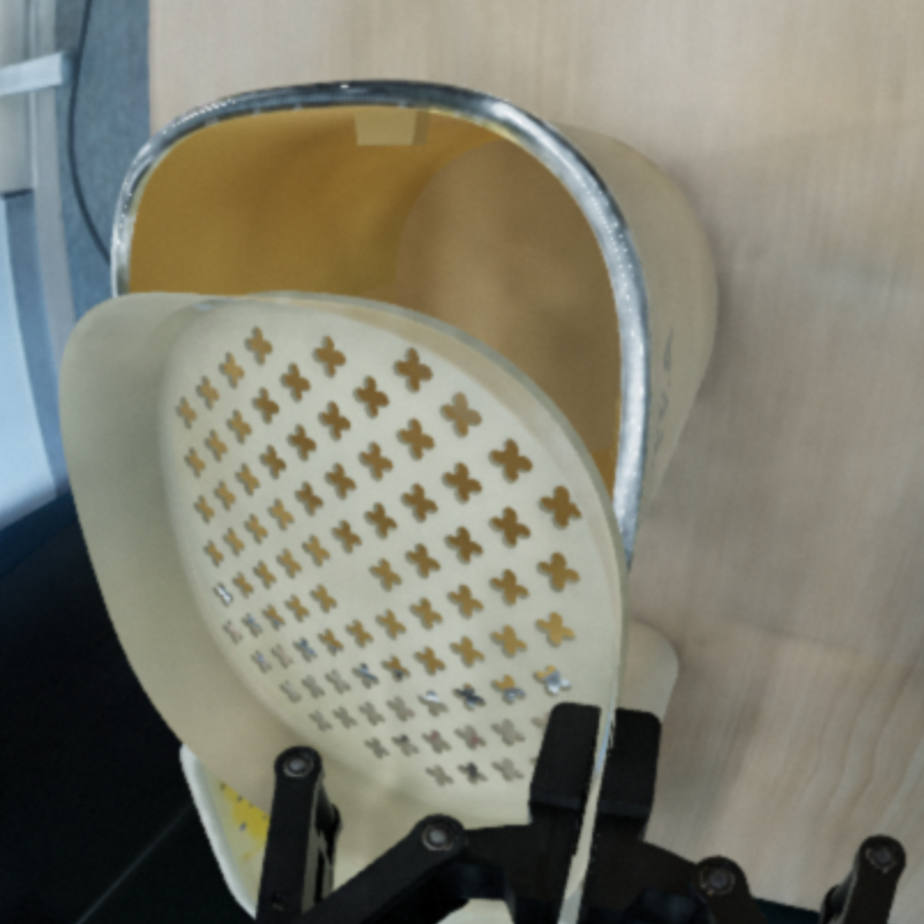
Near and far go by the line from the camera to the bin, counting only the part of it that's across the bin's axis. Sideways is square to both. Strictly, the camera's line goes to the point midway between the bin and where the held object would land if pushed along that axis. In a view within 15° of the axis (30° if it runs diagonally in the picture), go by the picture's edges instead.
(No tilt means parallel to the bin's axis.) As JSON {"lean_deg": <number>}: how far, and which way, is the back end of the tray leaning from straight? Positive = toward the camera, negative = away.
{"lean_deg": -2}
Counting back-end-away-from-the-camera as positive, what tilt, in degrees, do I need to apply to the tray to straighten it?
-2 degrees
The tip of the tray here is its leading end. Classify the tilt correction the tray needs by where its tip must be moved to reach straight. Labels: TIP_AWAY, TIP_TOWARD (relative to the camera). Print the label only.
TIP_AWAY
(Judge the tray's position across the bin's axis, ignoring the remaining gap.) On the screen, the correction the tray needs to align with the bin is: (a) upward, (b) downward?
(a) upward
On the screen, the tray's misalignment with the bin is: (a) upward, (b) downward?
(b) downward
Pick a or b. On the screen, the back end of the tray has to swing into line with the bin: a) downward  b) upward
a
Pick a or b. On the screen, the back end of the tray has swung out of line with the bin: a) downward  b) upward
b
